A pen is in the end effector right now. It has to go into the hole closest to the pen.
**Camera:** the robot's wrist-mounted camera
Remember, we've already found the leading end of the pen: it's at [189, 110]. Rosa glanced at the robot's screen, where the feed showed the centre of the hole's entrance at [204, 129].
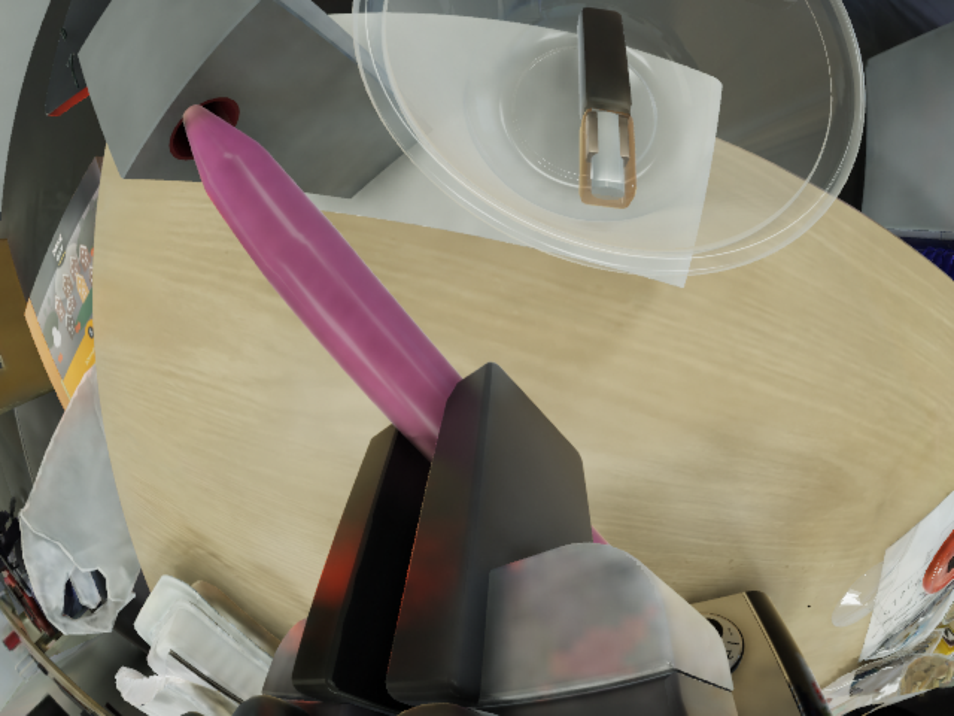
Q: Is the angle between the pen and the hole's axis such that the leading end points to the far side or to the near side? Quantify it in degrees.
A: 4° to the near side

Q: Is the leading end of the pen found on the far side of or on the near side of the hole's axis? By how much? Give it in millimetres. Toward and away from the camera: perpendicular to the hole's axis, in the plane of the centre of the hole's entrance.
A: 9.4 mm to the near side

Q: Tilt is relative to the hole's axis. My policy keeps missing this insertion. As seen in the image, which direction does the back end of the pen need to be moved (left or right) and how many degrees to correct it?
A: Left, 5 degrees

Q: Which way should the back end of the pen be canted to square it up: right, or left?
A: It should be canted left.
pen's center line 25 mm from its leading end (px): [283, 233]
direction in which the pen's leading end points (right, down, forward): [-0.62, -0.75, -0.24]
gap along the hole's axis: 2.7 mm
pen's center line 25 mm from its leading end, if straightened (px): [267, 239]
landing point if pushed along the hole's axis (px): [183, 100]
